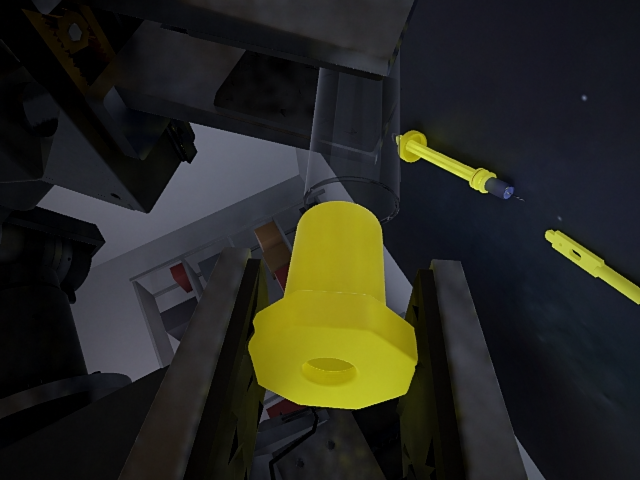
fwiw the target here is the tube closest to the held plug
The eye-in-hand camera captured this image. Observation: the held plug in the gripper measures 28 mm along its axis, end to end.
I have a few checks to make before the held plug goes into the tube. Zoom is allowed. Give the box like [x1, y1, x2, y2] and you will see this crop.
[170, 110, 540, 480]
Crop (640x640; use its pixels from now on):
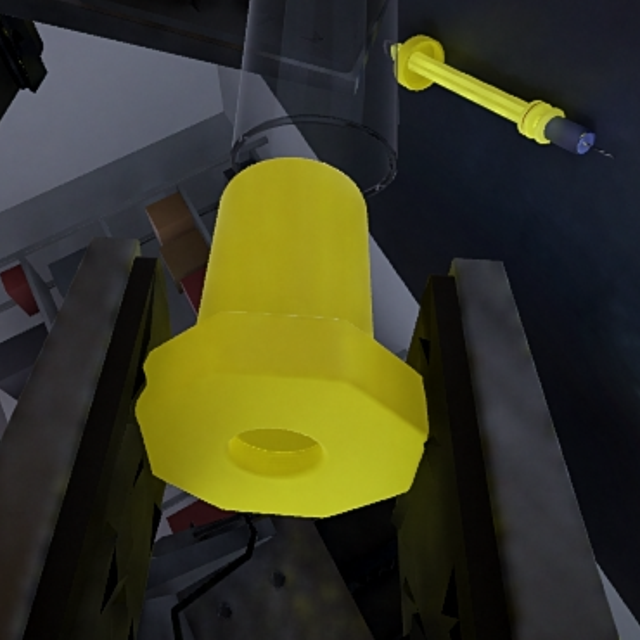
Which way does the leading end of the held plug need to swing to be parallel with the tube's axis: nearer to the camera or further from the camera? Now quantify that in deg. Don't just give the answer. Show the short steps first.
If it were straight, the held plug would be seen about 63° from end-on
It's seen about 44° from end-on
Its tail end leans 63 - 44 = 19° nearer to the camera, so its leading end points further from the camera
Answer: nearer, 19°
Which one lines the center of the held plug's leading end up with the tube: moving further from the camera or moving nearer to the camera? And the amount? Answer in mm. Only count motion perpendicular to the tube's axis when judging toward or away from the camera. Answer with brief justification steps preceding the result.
Leading end at [292, 212], tube at [313, 167]
Gap along the axis ≈ 5.8 mm
Pushed straight in, it lands at [296, 166]
Its miss has a component of 0.4 px nearer to the camera
Scale that way ≈ 4.55 px/mm
Offset = 0.4 / 4.55 = 0.1 mm
Answer: further, 0.1 mm
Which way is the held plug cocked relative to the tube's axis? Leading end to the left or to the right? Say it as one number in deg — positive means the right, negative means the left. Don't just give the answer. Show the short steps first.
Leading end at [292, 212]
20 mm back along its center line: [281, 366]
If it were straight, that would be at [278, 395]
The difference has a component of 1.8 px to the right
At about 10.76 px/mm, that's 1.8 / 10.76 = 0.2 mm
Its tail end leans asin(0.2 / 20) = 1° that way, so its leading end points to the left
Answer: -1
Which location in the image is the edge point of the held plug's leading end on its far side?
[290, 261]
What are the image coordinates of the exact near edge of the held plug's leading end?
[295, 155]
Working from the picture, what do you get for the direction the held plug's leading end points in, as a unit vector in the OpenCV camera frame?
[0.08, -0.70, 0.71]
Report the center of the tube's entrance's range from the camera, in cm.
8.0 cm
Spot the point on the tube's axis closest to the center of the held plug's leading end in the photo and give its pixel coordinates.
[310, 213]
